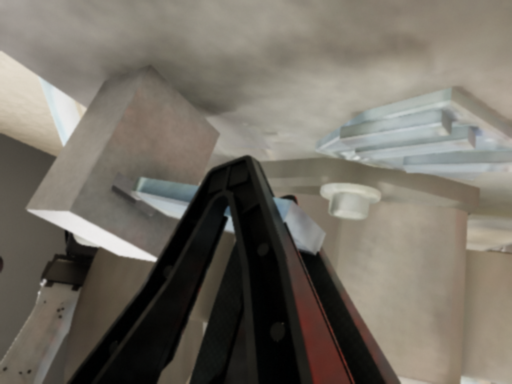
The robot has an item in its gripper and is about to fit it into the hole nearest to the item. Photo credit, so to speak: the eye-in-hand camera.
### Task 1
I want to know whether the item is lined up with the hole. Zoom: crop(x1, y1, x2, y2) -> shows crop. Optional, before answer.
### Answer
crop(100, 90, 280, 270)
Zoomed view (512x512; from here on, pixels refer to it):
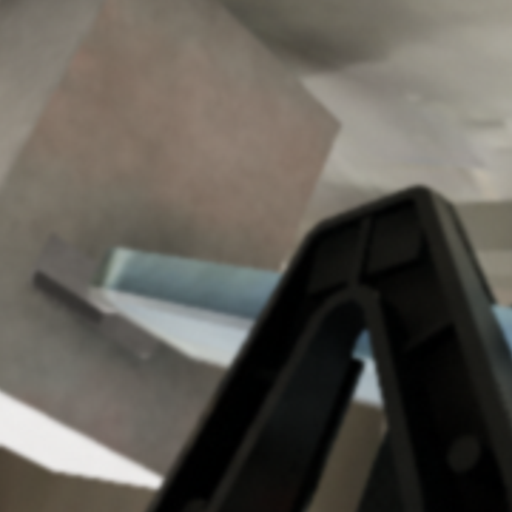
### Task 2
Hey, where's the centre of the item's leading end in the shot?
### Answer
(154, 306)
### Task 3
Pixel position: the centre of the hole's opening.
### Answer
(102, 299)
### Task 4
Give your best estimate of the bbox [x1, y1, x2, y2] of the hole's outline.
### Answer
[23, 231, 172, 362]
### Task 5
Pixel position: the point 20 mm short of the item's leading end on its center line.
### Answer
(259, 329)
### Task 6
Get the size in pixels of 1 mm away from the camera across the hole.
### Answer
7.2
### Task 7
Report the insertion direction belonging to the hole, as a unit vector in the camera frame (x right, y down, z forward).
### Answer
[-0.78, 0.01, 0.62]
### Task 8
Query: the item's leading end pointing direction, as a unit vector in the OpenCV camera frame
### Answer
[-0.75, -0.12, 0.65]
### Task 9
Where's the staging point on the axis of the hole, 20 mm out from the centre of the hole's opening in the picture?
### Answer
(209, 298)
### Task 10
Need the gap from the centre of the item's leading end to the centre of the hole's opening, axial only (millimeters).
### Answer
4
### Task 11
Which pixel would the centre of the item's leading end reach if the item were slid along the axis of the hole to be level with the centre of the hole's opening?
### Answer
(135, 306)
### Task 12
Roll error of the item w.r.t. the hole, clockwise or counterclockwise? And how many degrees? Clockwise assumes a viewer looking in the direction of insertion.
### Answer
2° counterclockwise
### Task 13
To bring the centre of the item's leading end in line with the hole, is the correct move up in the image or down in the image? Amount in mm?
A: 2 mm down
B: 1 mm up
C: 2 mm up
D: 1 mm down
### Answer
B
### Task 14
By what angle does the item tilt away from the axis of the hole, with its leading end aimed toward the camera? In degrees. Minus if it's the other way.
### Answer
-2
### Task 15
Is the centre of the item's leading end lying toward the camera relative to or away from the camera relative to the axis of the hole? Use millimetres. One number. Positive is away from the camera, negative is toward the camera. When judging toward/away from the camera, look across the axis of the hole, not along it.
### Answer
5
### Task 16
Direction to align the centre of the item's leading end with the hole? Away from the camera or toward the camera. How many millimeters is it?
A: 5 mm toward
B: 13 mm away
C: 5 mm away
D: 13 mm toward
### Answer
A
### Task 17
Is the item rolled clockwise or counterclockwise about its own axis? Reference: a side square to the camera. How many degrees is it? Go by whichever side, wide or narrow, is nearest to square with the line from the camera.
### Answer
17° clockwise
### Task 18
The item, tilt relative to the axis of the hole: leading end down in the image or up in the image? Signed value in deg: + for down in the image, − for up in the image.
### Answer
-7
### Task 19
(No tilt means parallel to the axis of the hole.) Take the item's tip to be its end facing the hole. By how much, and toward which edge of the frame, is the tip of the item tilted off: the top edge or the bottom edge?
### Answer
7° toward the top edge
